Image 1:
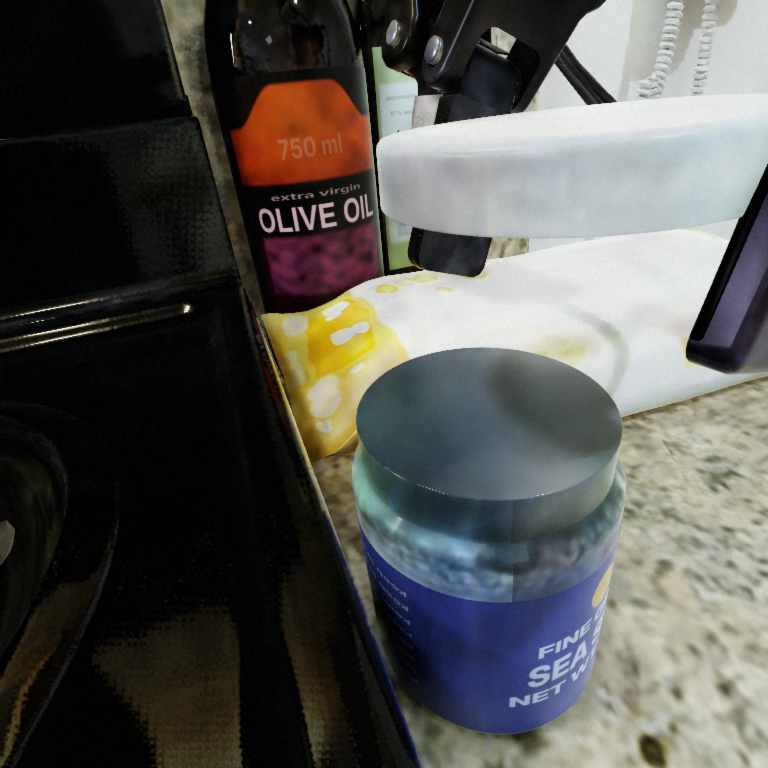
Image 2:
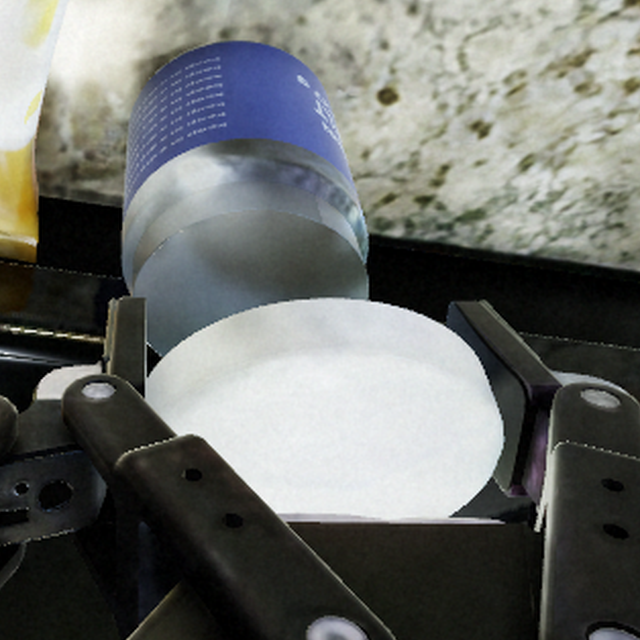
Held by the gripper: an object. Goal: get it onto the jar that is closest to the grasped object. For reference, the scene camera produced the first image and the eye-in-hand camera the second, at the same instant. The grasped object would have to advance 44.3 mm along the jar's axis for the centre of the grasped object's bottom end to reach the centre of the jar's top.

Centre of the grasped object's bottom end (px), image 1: [561, 188]
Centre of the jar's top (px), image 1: [482, 403]
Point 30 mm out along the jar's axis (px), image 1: [484, 275]
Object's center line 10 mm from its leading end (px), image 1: [567, 125]
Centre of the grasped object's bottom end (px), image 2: [306, 418]
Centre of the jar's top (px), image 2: [248, 304]
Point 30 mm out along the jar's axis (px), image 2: [262, 401]
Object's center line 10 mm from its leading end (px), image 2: [315, 464]
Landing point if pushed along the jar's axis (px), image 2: [277, 265]
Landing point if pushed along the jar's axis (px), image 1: [542, 395]
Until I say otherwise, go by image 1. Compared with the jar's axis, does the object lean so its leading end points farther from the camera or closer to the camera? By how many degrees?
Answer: 0.9 deg farther
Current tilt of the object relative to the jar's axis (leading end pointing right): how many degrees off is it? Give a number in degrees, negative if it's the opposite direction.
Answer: 0.6
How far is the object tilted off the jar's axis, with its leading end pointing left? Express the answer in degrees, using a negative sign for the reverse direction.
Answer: -0.6
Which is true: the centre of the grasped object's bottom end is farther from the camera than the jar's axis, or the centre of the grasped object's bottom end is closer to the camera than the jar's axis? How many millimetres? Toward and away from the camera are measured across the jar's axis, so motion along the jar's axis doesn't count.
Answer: 5.2 mm farther
